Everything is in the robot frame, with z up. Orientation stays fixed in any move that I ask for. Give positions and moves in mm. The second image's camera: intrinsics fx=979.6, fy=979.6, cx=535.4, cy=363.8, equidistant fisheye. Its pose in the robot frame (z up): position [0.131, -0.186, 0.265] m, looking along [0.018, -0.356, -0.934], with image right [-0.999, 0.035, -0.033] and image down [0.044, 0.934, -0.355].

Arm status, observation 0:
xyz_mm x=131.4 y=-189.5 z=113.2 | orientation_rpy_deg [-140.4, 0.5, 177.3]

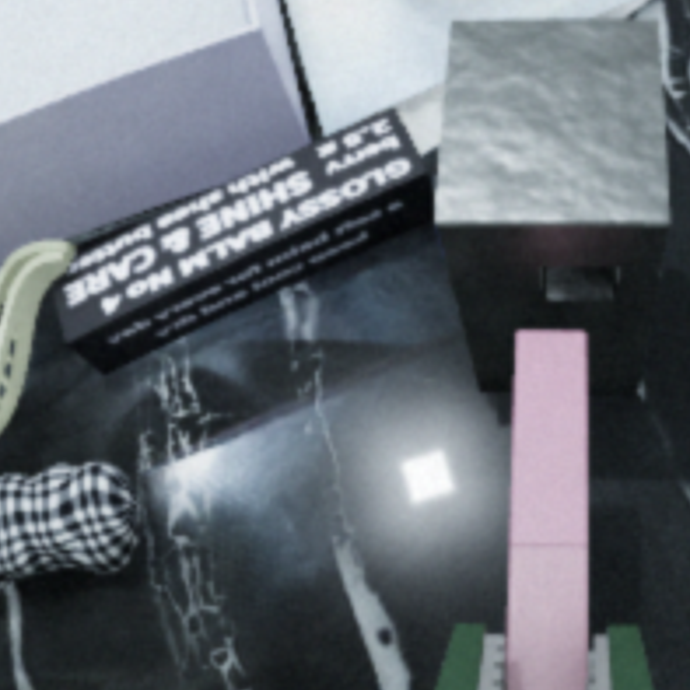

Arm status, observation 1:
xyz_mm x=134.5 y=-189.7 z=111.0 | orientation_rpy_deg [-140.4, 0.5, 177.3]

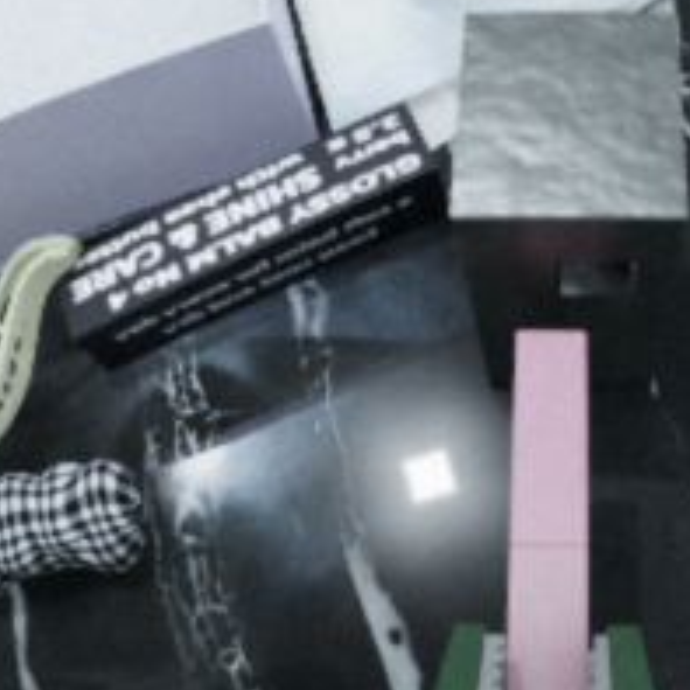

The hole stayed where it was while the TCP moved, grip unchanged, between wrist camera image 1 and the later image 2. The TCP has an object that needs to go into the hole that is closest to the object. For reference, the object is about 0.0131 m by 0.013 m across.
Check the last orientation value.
[-140.4, 0.5, 177.3]

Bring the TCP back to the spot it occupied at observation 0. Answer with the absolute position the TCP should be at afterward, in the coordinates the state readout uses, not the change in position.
x=131.4 y=-189.5 z=113.2
